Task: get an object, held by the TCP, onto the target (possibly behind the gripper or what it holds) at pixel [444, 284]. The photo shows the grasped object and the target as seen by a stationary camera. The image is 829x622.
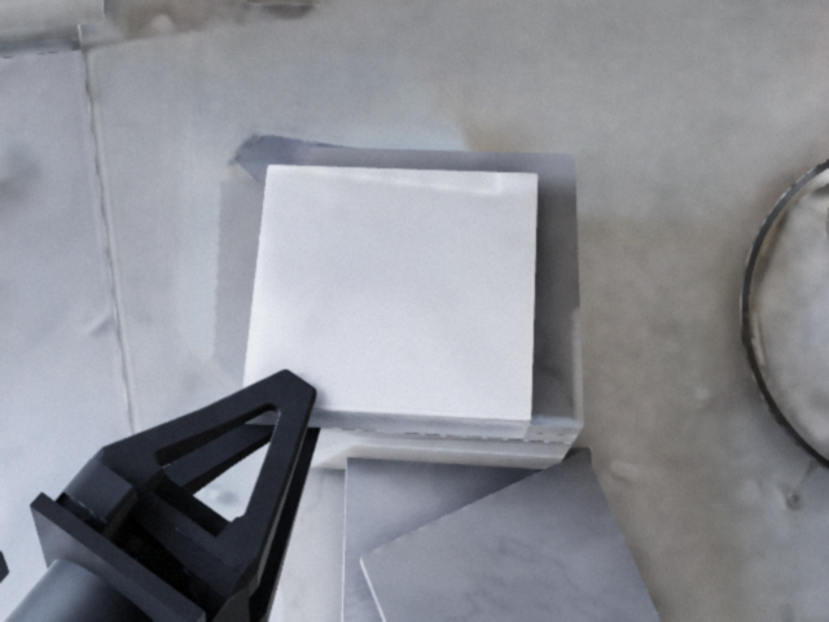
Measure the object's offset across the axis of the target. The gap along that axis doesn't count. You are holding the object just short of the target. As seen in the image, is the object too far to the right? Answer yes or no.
No
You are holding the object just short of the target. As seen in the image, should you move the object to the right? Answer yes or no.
Yes
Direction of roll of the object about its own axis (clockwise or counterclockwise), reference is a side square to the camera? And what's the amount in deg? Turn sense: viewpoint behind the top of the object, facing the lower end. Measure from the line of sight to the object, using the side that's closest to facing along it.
counterclockwise, 3 deg
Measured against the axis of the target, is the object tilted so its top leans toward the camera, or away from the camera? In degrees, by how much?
away, 11 deg
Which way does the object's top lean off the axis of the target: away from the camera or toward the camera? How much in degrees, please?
away, 11 deg
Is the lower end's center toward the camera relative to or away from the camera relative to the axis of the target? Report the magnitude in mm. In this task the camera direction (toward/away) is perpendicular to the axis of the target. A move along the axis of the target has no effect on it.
toward, 14.9 mm
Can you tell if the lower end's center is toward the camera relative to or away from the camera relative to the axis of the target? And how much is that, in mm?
toward, 14.9 mm
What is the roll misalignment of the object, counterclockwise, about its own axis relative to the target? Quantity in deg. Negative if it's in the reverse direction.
-1
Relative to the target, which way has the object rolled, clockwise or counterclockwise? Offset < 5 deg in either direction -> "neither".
neither
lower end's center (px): [392, 304]
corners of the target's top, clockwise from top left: [308, 144], [583, 153], [584, 428], [299, 420]
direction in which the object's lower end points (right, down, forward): [-0.06, 0.44, 0.90]
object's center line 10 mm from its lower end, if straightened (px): [393, 297]
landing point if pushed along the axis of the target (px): [390, 313]
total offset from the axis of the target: 22.9 mm
